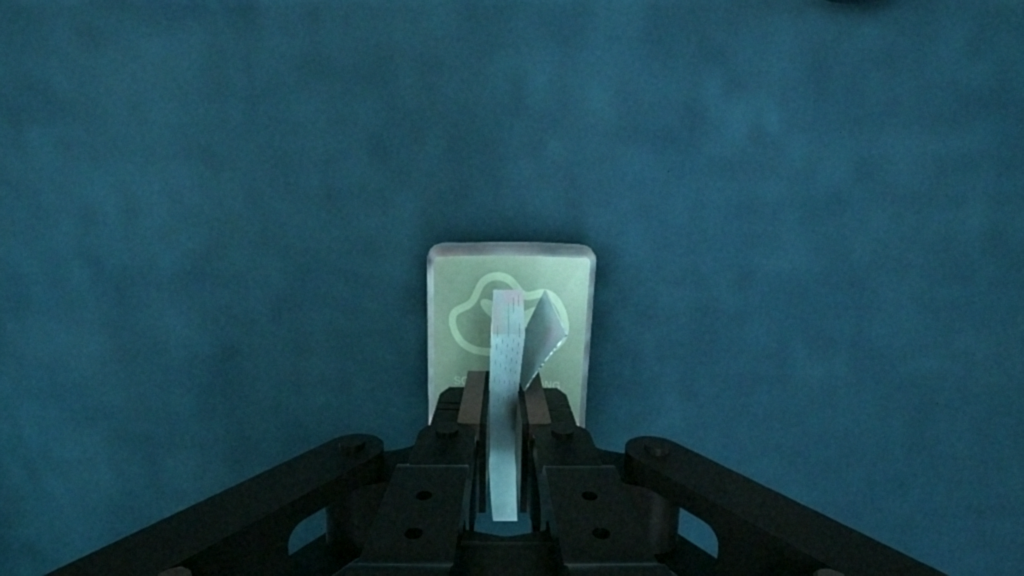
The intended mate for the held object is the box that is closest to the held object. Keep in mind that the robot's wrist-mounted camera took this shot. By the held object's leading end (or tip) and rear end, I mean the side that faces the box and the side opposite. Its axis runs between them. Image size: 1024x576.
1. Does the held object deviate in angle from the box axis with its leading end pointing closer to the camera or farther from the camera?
closer

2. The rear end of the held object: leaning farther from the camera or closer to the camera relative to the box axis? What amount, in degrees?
farther, 22.0 degrees

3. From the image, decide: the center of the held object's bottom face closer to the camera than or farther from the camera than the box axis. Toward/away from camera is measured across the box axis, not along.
farther

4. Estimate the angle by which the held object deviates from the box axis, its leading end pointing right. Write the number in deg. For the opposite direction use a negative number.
-0.3

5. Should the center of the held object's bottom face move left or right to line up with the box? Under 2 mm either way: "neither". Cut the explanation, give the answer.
neither

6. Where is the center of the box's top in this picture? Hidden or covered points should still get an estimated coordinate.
[509, 366]

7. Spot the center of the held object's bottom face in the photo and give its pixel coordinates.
[510, 391]

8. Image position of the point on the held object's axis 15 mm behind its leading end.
[511, 429]

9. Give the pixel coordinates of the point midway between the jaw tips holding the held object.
[502, 412]

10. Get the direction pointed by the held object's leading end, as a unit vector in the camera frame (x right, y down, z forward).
[-0.02, -0.56, 0.83]

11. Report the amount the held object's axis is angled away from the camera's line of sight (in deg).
44.7 degrees

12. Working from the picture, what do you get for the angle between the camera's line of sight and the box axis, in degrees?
20.1 degrees

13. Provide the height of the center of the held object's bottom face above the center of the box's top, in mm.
15.6 mm

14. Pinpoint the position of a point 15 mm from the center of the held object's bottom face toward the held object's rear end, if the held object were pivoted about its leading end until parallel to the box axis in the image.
[510, 412]

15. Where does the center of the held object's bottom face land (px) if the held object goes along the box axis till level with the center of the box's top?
[510, 372]

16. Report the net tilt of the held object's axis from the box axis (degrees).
22.0 degrees
